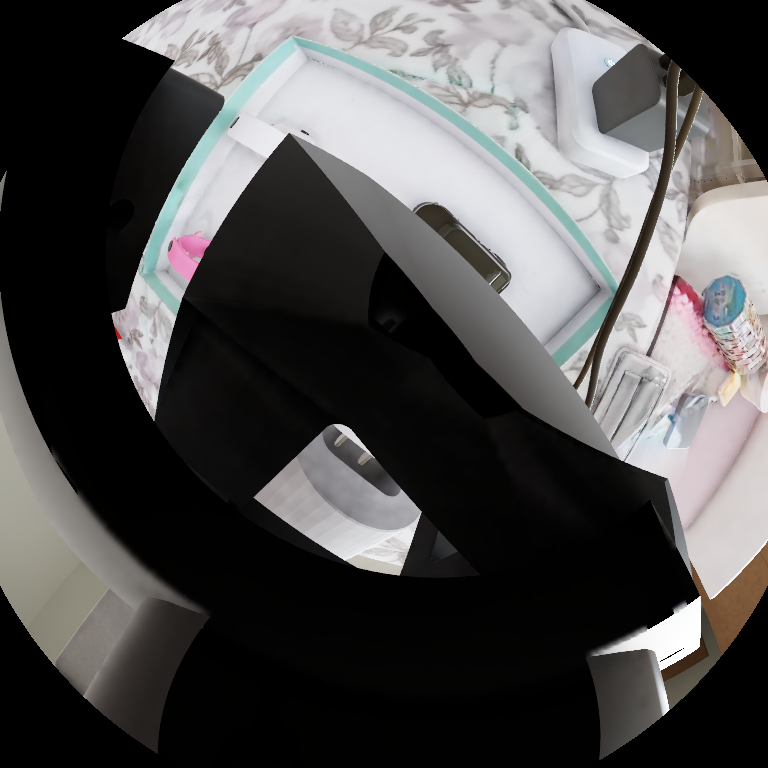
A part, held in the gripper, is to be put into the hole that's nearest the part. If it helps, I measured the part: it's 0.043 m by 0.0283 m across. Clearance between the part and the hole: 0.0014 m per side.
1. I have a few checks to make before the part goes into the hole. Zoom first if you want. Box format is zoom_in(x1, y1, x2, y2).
zoom_in(220, 360, 440, 580)
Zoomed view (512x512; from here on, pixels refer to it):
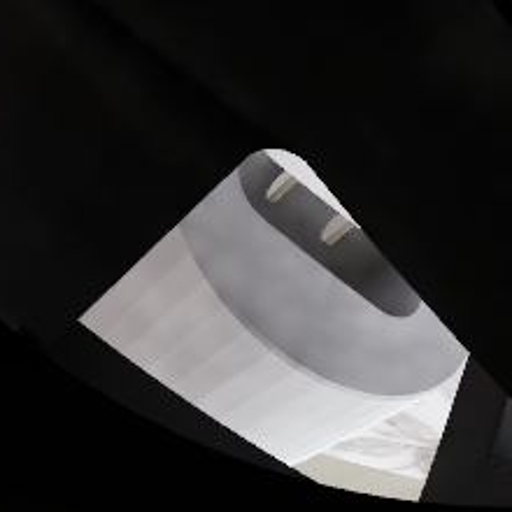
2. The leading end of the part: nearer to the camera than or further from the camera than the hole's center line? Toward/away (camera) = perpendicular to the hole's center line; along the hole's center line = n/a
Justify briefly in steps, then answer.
Leading end at [296, 217], hole at [341, 217]
Gap along the axis ≈ 2.8 mm
Pushed straight in, it lands at [287, 225]
Its miss has a component of 46.1 px nearer to the camera
Scale that way ≈ 3.12 px/mm
Offset = 46.1 / 3.12 = 14.8 mm
Final answer: nearer
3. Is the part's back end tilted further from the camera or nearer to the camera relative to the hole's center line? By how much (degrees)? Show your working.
If it were straight, the part would be seen about 52° from end-on
It's seen about 53° from end-on
Its back end leans 53 - 52 = 1° further from the camera, so its leading end points nearer to the camera
Final answer: further, 1°
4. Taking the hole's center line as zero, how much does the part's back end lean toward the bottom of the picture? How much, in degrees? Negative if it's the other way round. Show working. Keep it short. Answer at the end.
Leading end at [296, 217]
10 mm back along its center line: [331, 186]
If it were straight, that would be at [330, 187]
The difference has a component of 0.1 px toward the top of the picture
At about 5.81 px/mm, that's 0.1 / 5.81 = 0.0 mm
Its back end leans asin(0.0 / 10) = 0° that way
Final answer: 0
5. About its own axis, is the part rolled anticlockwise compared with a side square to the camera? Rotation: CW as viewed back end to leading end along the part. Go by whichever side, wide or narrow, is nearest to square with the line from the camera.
yes
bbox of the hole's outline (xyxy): [239, 122, 427, 317]
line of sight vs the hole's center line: 55°
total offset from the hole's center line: 15.7 mm
